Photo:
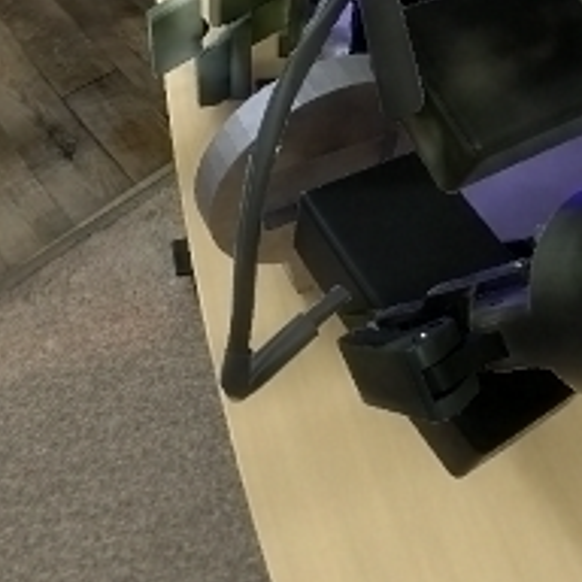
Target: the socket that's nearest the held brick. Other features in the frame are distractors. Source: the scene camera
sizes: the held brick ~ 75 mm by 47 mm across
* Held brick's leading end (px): (356, 193)
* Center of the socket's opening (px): (331, 181)
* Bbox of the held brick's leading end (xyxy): [290, 143, 422, 242]
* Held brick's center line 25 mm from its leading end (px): (382, 230)
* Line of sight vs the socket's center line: 59°
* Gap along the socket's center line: 1.57 cm
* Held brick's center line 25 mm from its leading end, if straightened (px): (381, 229)
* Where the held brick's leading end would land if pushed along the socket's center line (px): (341, 171)
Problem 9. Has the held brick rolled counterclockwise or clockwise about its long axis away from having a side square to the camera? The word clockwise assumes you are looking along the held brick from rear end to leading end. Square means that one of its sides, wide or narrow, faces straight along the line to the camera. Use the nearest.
Clockwise
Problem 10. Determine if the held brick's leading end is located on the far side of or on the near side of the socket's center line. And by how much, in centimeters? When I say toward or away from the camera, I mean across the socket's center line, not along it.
Unclear from this view: somewhere between 1.20 cm to the near side and 0.10 cm to the far side. A closer look or another angle would help.
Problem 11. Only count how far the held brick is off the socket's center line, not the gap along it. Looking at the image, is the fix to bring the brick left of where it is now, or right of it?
The fix is to bring it left.
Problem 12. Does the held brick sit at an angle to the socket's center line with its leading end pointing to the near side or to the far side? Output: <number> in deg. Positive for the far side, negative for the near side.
-3
